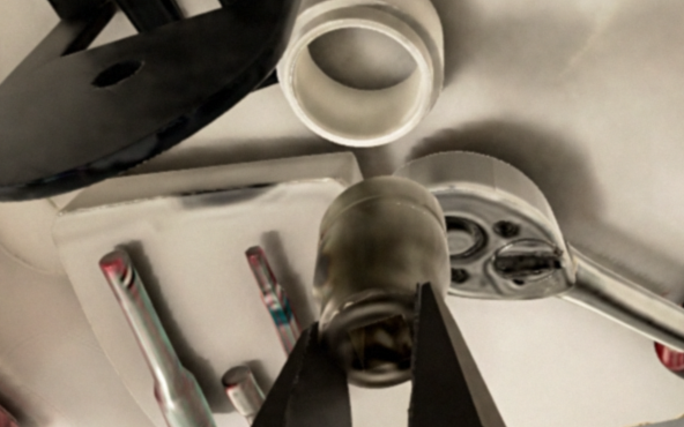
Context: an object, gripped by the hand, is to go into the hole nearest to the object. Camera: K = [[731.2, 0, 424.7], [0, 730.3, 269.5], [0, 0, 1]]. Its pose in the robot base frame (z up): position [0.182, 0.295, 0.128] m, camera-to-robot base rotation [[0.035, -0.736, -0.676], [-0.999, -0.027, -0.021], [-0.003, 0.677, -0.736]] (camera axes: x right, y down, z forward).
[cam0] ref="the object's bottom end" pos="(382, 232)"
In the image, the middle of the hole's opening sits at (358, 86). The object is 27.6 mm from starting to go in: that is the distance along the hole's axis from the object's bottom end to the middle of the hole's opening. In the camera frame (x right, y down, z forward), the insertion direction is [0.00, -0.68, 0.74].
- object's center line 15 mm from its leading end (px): (386, 306)

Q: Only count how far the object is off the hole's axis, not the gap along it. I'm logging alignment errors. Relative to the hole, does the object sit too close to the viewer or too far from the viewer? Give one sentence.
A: It sits too far from the viewer.

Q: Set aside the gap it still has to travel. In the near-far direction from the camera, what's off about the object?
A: It's too far from the camera.
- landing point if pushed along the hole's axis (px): (389, 129)
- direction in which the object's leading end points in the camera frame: [-0.07, -0.67, 0.74]

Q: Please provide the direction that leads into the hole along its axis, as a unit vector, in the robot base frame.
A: [0.00, 0.00, -1.00]

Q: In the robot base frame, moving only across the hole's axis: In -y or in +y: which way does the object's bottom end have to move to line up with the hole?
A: +y

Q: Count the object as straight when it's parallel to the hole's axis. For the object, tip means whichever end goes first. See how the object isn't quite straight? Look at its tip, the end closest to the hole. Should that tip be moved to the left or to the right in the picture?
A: Right

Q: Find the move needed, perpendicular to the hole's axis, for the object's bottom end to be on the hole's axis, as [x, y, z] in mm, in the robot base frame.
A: [8.1, 5.2, 0.0]

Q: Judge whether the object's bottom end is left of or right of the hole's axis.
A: right

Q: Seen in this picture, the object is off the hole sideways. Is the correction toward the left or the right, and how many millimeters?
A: Toward the left, 6.0 mm

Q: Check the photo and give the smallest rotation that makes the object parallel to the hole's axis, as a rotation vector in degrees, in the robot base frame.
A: [-4, 0, 0]
